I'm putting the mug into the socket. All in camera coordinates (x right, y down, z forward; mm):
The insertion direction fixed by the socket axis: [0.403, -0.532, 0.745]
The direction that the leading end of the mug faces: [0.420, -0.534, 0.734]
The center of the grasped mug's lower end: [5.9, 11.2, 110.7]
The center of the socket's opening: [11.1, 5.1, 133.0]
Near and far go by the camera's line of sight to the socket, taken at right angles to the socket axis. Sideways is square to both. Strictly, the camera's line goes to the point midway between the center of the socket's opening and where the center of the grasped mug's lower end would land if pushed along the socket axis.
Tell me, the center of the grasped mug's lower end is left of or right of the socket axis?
right
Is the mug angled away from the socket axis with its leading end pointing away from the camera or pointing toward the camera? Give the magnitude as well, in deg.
toward, 1°
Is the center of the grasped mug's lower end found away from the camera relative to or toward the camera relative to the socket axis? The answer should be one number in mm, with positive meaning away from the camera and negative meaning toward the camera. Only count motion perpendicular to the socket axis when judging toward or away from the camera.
-8.8
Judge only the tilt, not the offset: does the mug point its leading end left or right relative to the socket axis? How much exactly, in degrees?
right, 1°
